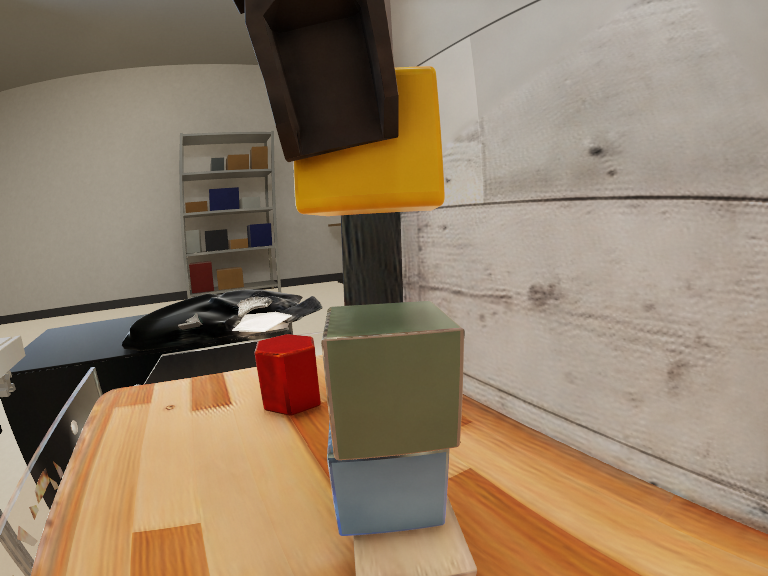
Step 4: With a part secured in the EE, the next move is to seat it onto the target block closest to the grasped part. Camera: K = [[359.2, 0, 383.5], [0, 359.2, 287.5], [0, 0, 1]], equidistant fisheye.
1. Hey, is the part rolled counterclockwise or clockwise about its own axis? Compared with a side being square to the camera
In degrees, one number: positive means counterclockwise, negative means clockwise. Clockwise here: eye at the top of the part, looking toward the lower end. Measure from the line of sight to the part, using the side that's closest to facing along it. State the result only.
-4.9

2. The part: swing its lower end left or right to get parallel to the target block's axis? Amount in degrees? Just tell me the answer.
0.5° left

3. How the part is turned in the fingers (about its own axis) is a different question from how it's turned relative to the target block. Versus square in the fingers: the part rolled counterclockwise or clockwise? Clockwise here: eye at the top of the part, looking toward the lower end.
clockwise

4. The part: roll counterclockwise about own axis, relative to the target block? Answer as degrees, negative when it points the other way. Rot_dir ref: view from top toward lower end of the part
-9.6

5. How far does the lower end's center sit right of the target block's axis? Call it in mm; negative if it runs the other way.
-1.7

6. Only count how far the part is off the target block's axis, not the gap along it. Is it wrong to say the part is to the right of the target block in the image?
Yes

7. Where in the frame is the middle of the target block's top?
[386, 315]

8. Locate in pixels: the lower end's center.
[374, 211]

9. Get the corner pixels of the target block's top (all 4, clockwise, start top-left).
[327, 306], [432, 299], [466, 328], [319, 338]

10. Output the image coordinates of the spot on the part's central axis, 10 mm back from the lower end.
[372, 168]

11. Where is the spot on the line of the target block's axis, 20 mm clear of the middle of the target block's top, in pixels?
[383, 230]

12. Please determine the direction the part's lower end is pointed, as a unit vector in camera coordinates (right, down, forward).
[0.05, 0.98, 0.17]

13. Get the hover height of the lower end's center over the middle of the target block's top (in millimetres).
24.6

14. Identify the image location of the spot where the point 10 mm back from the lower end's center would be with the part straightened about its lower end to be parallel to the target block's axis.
[373, 168]

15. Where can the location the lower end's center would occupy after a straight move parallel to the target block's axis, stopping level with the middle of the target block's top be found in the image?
[379, 316]
